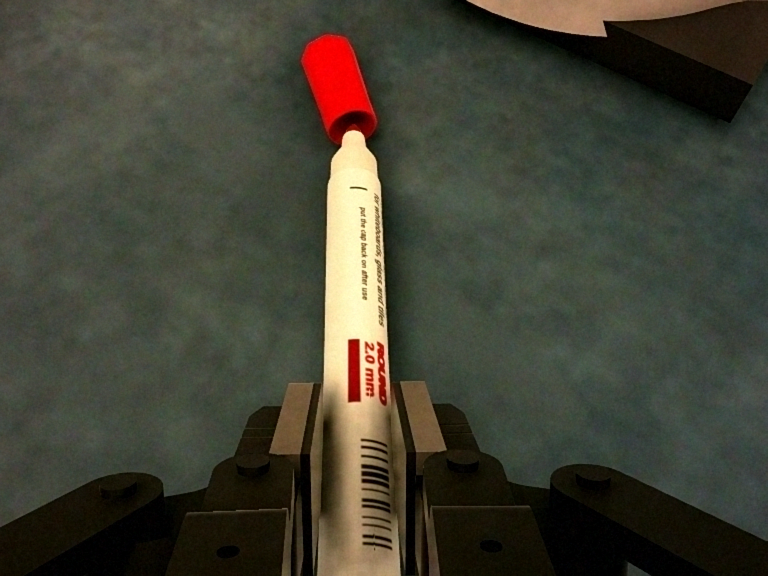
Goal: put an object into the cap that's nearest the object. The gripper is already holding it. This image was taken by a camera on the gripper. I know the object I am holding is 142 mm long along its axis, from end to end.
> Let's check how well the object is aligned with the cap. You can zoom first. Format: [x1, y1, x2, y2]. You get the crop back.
[280, 90, 410, 220]
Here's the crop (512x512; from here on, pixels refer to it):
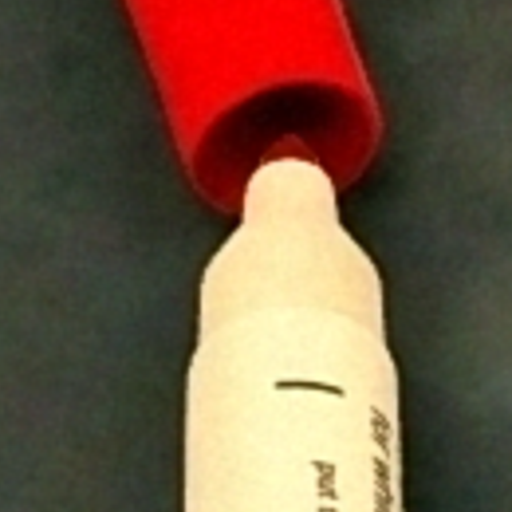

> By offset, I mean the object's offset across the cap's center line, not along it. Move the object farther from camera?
Yes

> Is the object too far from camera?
No

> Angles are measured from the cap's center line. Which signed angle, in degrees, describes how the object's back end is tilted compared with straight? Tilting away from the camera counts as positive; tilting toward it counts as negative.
-12°

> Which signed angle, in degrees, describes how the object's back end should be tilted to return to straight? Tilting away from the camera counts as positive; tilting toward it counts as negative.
+12°

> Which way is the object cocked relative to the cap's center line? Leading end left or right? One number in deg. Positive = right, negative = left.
12

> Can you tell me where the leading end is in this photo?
(289, 141)

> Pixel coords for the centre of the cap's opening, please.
(285, 148)

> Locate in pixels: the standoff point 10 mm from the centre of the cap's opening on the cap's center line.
(319, 246)

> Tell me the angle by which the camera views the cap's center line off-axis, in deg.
49 deg

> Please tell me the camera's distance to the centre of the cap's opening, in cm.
23.1 cm

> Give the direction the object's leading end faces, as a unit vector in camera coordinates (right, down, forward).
[-0.03, -0.78, 0.63]

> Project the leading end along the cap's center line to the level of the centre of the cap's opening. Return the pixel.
(284, 127)
